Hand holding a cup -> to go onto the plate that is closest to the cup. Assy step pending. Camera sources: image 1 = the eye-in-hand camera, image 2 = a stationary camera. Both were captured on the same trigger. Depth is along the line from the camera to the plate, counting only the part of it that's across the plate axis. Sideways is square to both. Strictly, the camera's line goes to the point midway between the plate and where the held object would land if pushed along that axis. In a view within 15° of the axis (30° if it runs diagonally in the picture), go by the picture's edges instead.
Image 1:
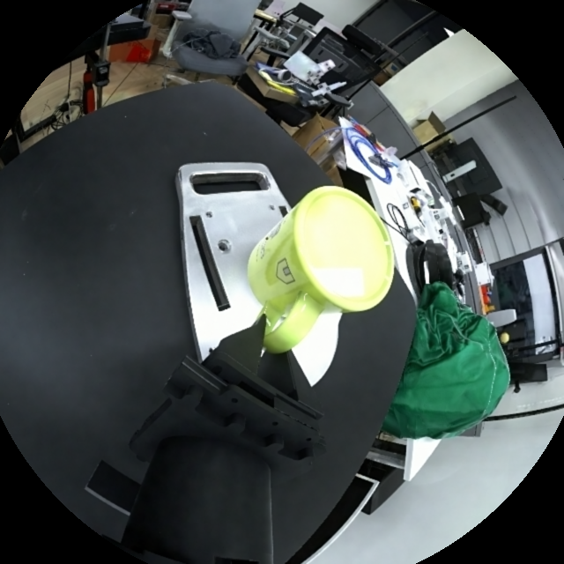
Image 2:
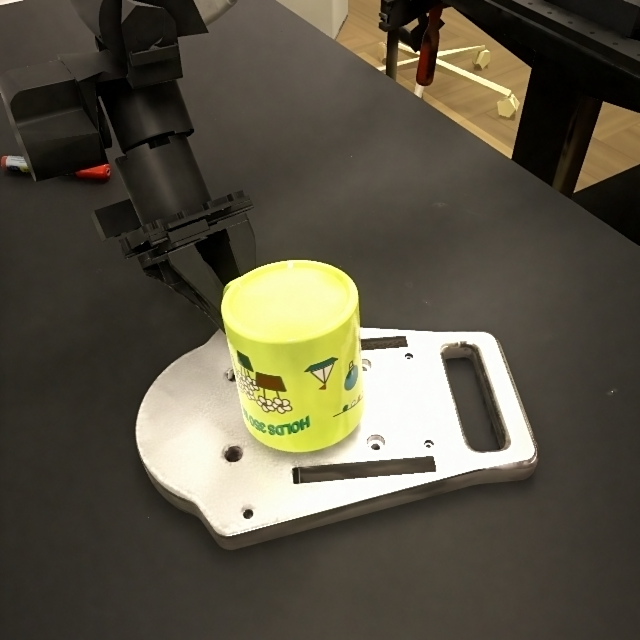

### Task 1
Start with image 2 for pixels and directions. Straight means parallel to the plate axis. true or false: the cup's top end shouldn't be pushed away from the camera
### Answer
true
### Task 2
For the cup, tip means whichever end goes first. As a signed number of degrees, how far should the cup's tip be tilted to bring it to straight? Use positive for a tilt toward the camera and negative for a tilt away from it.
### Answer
-9°
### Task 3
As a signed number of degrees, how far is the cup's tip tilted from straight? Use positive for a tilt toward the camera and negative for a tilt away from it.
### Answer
+9°
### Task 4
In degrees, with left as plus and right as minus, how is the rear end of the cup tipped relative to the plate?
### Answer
+2°
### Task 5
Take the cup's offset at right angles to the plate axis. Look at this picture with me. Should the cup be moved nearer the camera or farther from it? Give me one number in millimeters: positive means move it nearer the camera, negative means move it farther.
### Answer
-13 mm
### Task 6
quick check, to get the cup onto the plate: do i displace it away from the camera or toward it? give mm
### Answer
away from the camera, 13 mm
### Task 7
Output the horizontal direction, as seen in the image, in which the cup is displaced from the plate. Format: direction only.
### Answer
left
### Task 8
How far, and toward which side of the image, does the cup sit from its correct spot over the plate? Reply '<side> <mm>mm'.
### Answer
left 18mm
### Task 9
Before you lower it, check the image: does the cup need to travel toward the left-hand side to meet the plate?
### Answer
No
